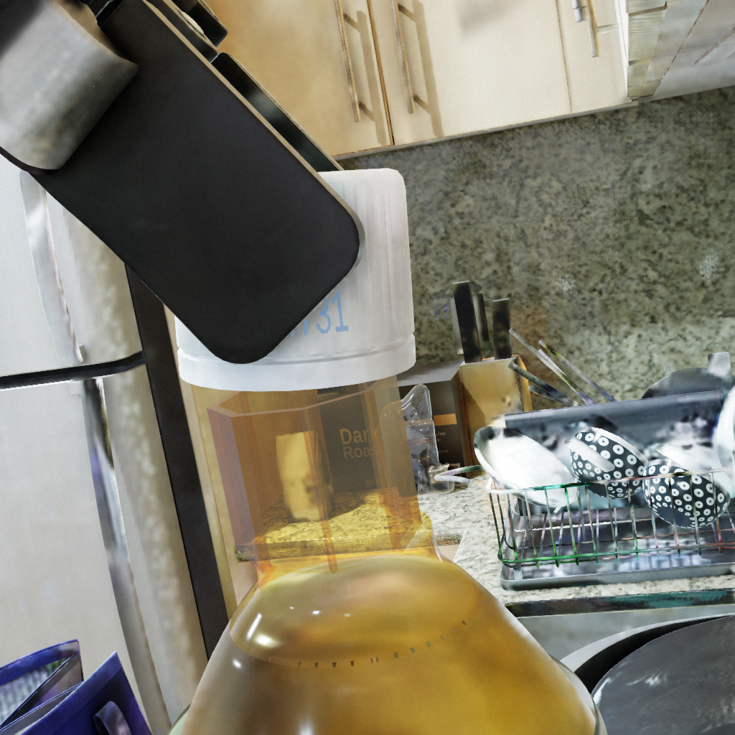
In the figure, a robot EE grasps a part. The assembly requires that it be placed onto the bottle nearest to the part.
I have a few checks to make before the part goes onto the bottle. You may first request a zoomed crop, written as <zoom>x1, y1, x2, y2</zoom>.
<zoom>170, 250, 510, 590</zoom>
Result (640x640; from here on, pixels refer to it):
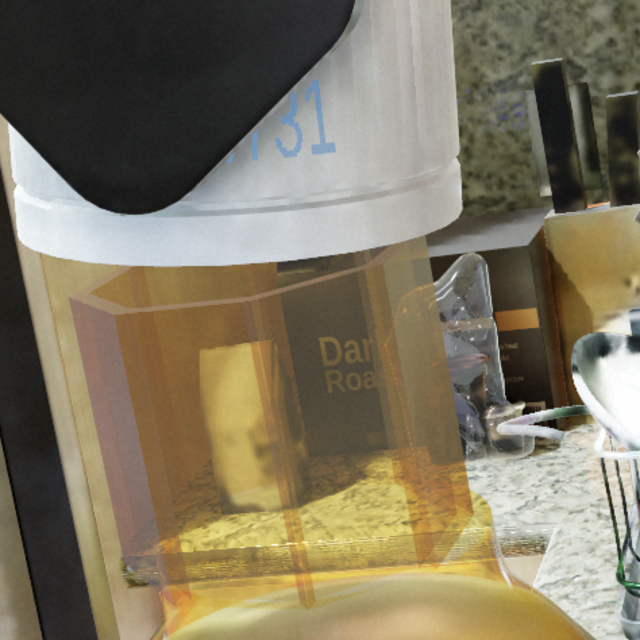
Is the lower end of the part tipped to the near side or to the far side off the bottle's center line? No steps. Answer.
Far side
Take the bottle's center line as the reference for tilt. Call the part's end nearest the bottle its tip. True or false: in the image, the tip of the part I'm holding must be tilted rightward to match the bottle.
True
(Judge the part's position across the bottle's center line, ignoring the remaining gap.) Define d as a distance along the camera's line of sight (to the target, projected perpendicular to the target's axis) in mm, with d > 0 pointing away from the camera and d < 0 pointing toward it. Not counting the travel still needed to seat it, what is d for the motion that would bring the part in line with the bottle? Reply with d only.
9.0
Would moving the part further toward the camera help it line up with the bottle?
No
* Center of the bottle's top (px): [246, 262]
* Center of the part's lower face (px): [240, 219]
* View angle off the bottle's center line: 80 degrees
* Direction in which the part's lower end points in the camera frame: [0.06, 0.98, 0.19]
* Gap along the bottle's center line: 0.47 cm
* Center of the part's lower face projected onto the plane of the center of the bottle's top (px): [253, 284]
